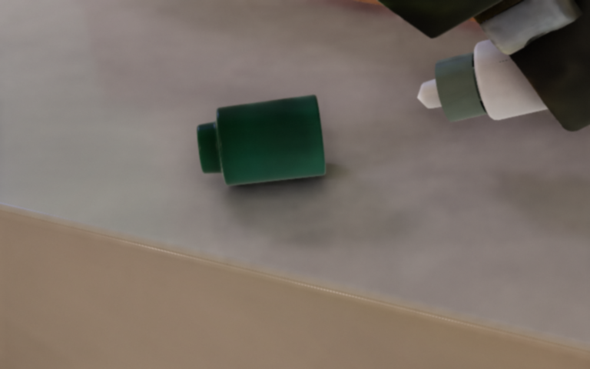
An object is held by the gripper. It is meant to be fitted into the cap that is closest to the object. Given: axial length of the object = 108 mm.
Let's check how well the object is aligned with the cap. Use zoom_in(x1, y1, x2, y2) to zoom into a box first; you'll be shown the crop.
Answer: zoom_in(290, 0, 590, 300)
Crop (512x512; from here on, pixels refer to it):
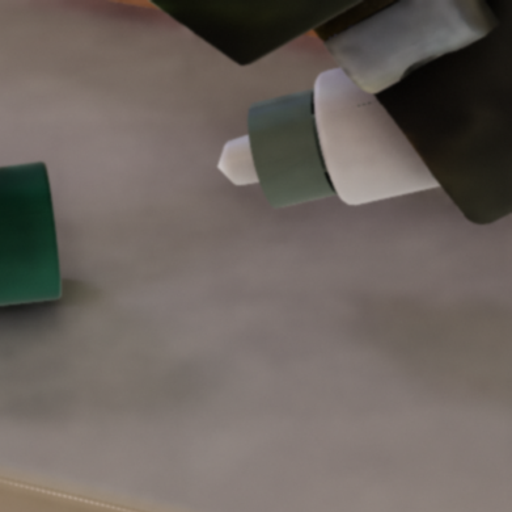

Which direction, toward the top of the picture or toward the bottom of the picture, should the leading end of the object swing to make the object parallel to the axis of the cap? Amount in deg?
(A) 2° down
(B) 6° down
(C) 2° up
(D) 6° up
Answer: D

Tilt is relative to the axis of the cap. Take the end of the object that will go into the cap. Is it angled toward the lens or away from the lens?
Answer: Away from the lens

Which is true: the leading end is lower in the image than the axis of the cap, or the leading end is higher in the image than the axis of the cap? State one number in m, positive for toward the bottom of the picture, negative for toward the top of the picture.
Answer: -0.0057

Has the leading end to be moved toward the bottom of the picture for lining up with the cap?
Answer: yes

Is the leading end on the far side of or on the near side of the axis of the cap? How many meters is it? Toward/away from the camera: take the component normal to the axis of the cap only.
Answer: Can't tell exactly from this view: probably between 0.0040 m to the near side and 0.0190 m to the far side. I'd look again from closer, or from another side.
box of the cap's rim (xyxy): [45, 167, 61, 292]
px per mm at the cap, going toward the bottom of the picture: 7.5
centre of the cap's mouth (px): x=53, y=230
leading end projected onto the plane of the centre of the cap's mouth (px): x=48, y=187
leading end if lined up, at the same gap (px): x=222, y=209

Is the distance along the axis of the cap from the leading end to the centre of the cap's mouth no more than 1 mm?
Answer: no
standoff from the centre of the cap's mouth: 0.0229 m
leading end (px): x=217, y=166
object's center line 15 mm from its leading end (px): x=325, y=141
